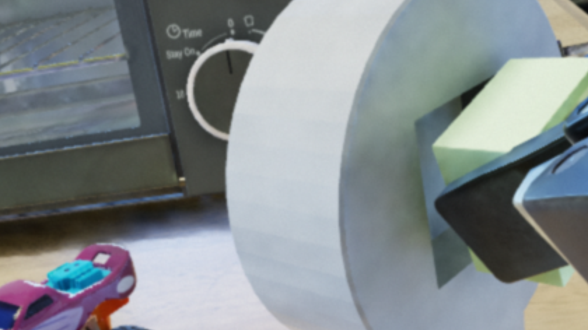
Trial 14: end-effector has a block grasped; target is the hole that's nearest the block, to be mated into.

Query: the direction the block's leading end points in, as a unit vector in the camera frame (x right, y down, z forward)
[-0.71, -0.09, 0.70]
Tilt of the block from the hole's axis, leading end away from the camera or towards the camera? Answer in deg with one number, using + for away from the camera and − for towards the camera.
1.2
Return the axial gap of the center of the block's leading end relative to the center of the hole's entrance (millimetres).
5 mm
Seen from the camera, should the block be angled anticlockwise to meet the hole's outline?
No
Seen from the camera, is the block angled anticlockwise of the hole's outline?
Yes
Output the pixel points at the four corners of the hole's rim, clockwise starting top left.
(413, 121), (512, 64), (527, 217), (438, 290)
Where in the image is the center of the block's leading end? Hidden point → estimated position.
(493, 164)
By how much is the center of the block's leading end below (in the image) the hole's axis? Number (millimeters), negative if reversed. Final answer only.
-2
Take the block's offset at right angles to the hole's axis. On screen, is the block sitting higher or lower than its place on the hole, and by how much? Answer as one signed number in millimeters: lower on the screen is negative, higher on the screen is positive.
+2 mm
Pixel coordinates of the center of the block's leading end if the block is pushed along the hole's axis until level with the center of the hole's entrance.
(472, 162)
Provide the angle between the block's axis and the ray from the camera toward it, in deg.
58.6 degrees
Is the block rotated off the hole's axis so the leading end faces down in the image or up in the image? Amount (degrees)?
down, 1.6 degrees
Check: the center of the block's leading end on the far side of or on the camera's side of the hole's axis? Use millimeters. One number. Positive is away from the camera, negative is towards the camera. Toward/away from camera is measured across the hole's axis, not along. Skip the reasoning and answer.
-2
